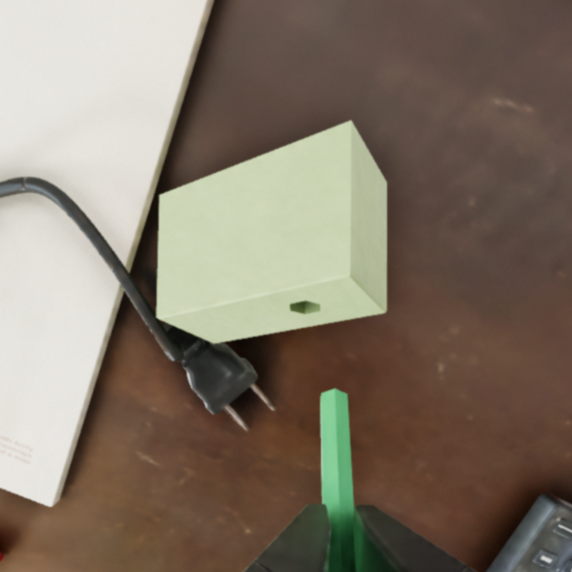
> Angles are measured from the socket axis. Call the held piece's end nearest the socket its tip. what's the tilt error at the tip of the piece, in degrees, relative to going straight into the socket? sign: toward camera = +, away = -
-31°

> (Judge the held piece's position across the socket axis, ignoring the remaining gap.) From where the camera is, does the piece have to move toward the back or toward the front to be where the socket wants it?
front

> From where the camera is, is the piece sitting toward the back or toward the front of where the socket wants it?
back

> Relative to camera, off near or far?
Far

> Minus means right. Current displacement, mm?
-7 mm

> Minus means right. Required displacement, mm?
7 mm
